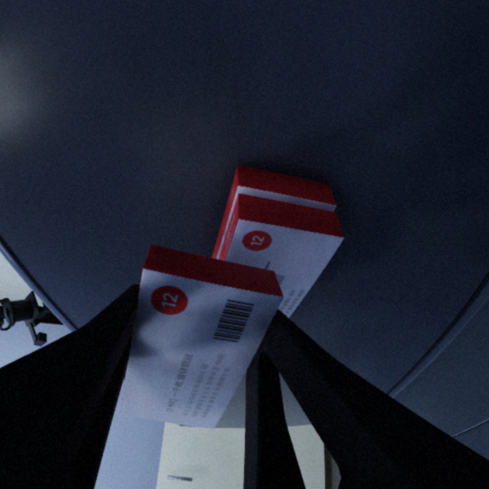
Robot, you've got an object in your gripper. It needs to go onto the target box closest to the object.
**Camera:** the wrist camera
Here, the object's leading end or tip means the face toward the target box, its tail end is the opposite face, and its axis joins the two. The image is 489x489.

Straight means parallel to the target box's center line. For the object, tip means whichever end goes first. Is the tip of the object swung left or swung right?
It's swung left.
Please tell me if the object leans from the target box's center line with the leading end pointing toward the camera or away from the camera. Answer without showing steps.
away
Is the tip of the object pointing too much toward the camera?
No
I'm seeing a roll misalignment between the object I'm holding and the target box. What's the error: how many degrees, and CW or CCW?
4° CW
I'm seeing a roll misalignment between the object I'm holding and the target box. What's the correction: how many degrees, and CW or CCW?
4° CCW
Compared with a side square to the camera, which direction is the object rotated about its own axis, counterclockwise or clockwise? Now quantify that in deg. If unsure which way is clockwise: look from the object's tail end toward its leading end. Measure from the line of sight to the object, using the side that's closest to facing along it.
10° clockwise
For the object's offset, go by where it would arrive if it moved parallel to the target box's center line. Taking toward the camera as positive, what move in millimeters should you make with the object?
-3 mm
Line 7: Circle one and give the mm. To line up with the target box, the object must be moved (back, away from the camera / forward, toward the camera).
Back, away from the camera, 3 mm
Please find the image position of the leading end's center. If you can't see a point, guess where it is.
(188, 342)
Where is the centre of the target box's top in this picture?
(263, 290)
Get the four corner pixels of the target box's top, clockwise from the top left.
(237, 218), (346, 238), (278, 333), (202, 324)
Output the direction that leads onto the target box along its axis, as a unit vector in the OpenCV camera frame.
[0.08, -0.69, 0.72]
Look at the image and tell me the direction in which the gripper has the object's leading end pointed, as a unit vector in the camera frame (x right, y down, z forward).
[0.00, -0.39, 0.92]
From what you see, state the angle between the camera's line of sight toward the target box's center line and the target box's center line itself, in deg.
56
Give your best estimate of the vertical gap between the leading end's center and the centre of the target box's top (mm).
24
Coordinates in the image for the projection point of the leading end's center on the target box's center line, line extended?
(265, 348)
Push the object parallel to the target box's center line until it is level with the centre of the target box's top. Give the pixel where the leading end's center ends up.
(195, 283)
